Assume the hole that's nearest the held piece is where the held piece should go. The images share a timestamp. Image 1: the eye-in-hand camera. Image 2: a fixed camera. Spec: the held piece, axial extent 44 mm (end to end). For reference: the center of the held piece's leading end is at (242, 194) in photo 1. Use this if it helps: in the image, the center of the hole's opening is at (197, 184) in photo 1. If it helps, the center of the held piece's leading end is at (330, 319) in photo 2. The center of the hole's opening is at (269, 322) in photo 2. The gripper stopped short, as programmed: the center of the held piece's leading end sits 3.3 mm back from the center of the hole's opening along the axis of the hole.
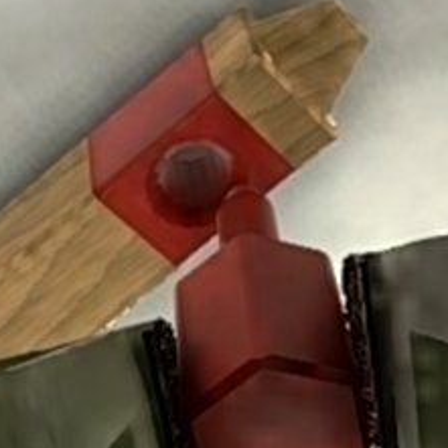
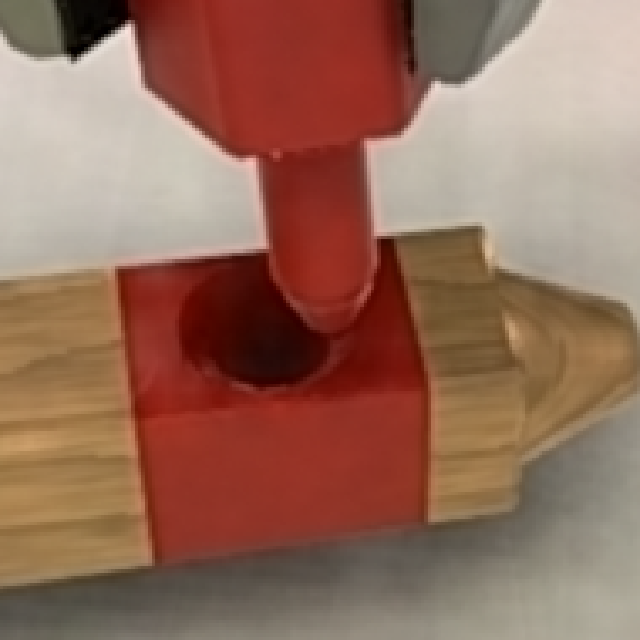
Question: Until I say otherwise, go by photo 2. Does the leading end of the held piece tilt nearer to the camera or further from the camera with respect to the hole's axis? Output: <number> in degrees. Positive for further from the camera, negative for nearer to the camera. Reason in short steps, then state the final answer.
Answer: If it were straight, the held piece would be seen about 43° from end-on
It's seen about 44° from end-on
Its rear end leans 44 - 43 = 1° further from the camera, so its leading end points nearer to the camera
=> -1

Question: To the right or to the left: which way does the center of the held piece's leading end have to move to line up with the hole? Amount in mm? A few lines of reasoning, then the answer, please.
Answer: Leading end at (330, 319), hole at (269, 322)
Gap along the axis ≈ 3.3 mm
Pushed straight in, it lands at (331, 351)
Its miss has a component of 61.2 px to the right
Scale that way ≈ 14.55 px/mm
Offset = 61.2 / 14.55 = 4.2 mm
=> 4.2 mm left

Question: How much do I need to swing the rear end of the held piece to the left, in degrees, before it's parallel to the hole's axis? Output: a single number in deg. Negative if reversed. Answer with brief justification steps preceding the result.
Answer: Leading end at (330, 319)
20 mm back along its center line: (303, 93)
If it were straight, that would be at (323, 96)
The difference has a component of 19.8 px to the left
At about 16.52 px/mm, that's 19.8 / 16.52 = 1.2 mm
Its rear end leans asin(1.2 / 20) = 3° that way, so its leading end points to the right
=> -3

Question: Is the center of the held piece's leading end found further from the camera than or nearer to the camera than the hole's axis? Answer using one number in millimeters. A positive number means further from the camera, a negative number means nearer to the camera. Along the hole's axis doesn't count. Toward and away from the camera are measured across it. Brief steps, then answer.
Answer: Photo 2: leading end at (330, 319), hole at (269, 322)
Photo 1: leading end at (242, 194), hole at (197, 184)
Let g be the gap along the axis, d the offset away from photo 2's camera, and s the offset to the right in photo 2
s ≈ 4.2 mm
In photo 2 it looks 0.0 mm out along the axis: 0.68 g + 0.73 d - 0.02 s = 0.0
In photo 1 it looks 2.4 mm out along the axis: 0.5 g - 0.78 d - 0.36 s = 2.4
Solving: g = 3.3 mm, d = -2.9 mm
=> -2.9
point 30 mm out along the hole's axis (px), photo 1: (228, 326)
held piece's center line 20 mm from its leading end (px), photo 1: (257, 290)
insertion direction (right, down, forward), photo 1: [-0.22, -0.44, 0.87]
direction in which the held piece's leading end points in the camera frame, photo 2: [-0.03, 0.69, 0.72]
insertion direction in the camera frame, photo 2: [-0.09, 0.68, 0.73]
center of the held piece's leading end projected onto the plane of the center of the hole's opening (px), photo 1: (239, 181)

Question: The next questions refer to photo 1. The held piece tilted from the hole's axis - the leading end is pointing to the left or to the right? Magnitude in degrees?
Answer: 4 degrees right
